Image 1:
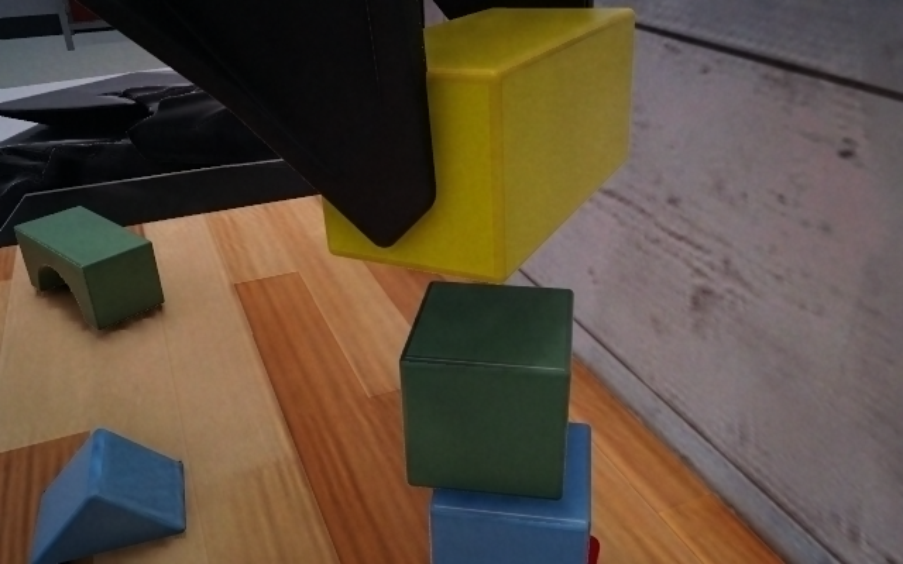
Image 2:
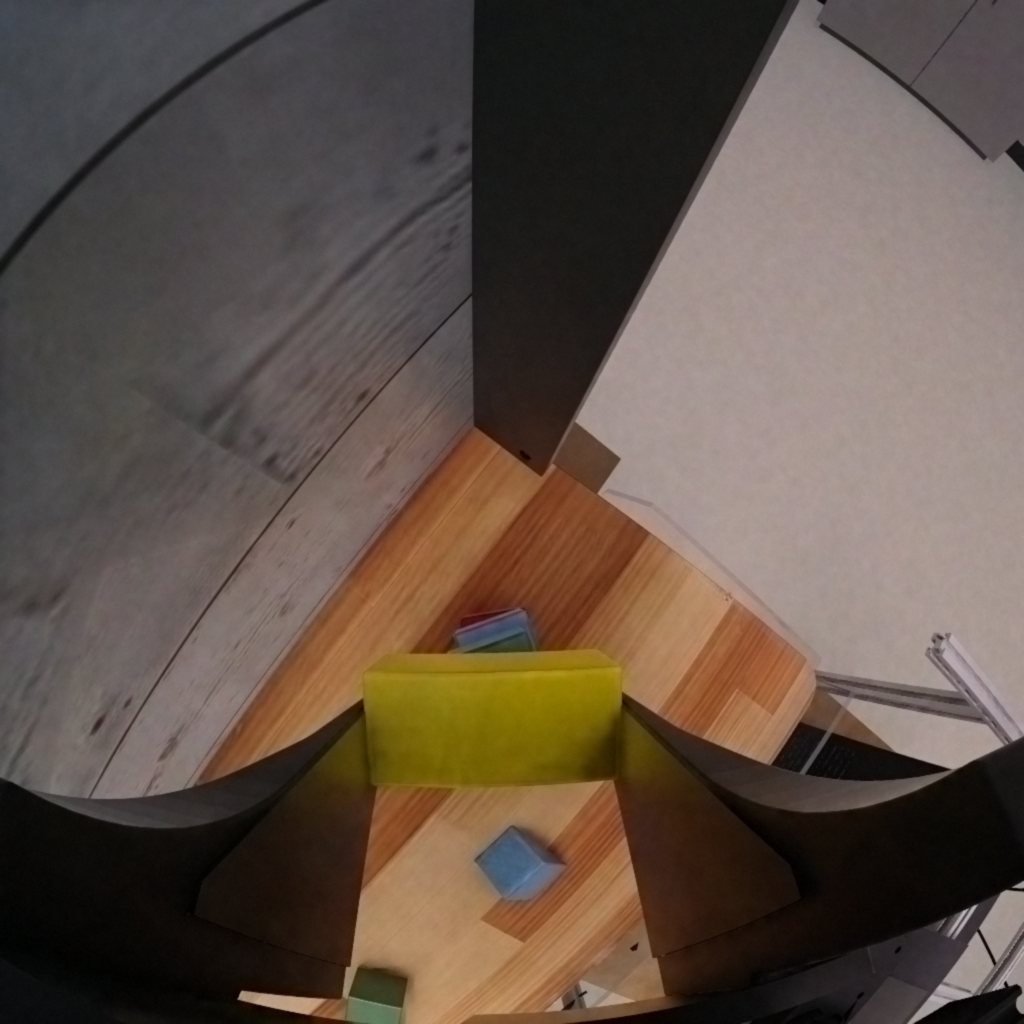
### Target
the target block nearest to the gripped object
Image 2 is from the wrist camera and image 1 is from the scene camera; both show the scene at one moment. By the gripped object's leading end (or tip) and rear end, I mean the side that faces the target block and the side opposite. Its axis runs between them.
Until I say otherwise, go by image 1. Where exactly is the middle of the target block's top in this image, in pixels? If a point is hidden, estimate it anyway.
(492, 320)
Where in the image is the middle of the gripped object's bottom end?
(497, 203)
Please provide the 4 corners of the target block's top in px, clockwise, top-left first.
(428, 278), (573, 286), (570, 371), (397, 358)
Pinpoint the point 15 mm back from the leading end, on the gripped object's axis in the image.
(495, 116)
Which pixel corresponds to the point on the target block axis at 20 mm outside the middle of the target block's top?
(493, 219)
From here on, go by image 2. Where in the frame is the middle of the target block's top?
(499, 687)
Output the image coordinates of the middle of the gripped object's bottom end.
(493, 702)
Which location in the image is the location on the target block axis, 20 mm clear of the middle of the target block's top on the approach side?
(502, 699)
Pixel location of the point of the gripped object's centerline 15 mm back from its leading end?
(493, 716)
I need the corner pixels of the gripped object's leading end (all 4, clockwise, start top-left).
(384, 652), (598, 648), (599, 744), (390, 749)
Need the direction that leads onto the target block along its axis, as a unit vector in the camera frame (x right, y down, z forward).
[-0.06, 0.16, 0.98]
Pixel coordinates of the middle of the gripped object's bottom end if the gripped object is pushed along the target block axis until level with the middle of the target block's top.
(491, 689)
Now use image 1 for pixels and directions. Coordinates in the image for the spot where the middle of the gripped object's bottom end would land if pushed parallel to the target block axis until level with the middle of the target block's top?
(496, 312)
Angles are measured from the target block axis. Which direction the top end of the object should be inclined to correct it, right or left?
It should be inclined to the right.
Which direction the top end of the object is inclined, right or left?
It is inclined to the left.
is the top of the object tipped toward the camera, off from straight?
no
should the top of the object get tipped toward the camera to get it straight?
yes
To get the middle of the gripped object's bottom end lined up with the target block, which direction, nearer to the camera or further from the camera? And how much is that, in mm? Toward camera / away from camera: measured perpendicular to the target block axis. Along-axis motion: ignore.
Nearer, 2.6 mm
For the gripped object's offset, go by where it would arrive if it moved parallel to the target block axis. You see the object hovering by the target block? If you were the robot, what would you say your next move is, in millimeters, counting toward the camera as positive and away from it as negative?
+2.6 mm
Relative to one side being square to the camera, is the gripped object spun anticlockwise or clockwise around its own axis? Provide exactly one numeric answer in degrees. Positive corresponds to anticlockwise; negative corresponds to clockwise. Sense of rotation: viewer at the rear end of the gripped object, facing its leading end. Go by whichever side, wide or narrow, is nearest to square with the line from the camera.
-25
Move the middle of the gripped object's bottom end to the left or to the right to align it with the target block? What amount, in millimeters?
Left, 0.8 mm
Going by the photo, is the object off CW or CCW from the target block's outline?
It's off 19° CW.
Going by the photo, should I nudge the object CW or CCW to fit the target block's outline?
Nudge it 19° CCW.
